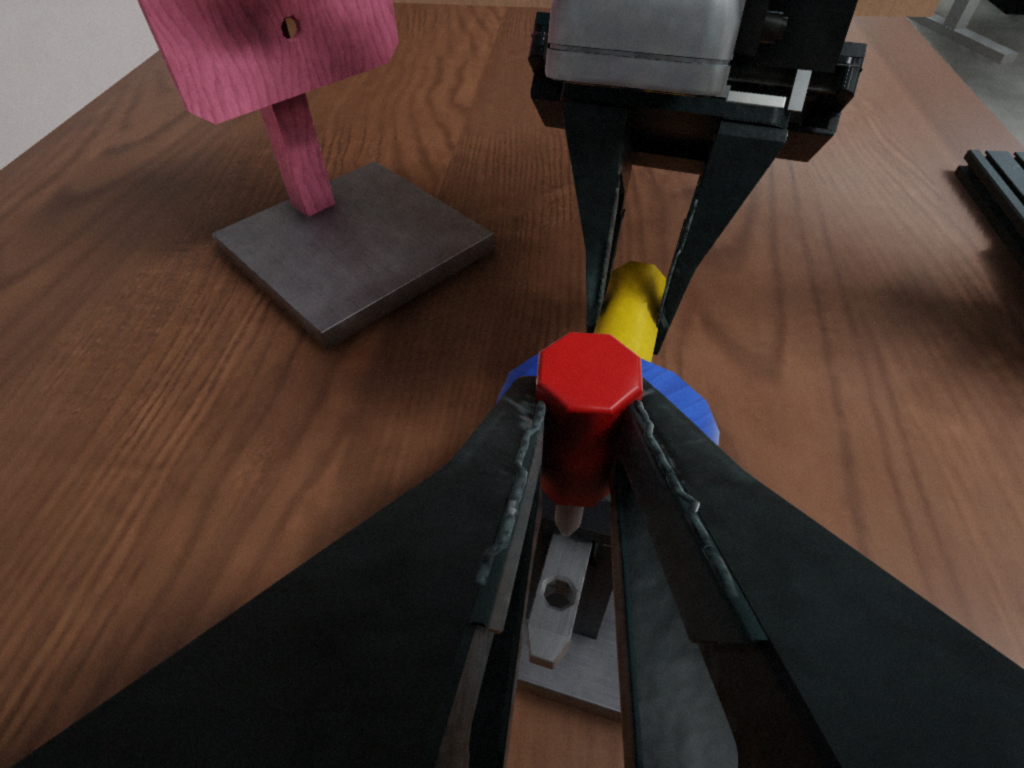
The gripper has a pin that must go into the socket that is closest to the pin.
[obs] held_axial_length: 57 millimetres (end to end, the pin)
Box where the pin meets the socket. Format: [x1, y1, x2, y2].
[460, 420, 650, 610]
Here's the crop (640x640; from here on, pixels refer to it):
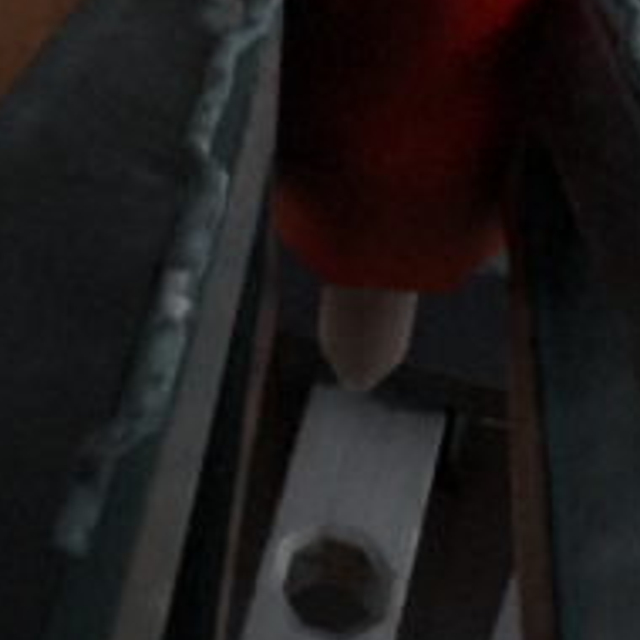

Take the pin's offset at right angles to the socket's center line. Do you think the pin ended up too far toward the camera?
No

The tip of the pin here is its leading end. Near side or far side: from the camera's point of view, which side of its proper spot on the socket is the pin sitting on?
Far side

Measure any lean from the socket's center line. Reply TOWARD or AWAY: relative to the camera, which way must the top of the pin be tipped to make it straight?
AWAY

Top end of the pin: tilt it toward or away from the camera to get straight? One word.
away
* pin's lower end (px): [357, 375]
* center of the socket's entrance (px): [331, 579]
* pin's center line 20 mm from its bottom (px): [378, 232]
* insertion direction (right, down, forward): [0.01, 0.65, 0.76]
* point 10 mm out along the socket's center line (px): [339, 527]
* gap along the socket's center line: 28.3 mm
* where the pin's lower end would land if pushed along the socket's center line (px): [333, 543]
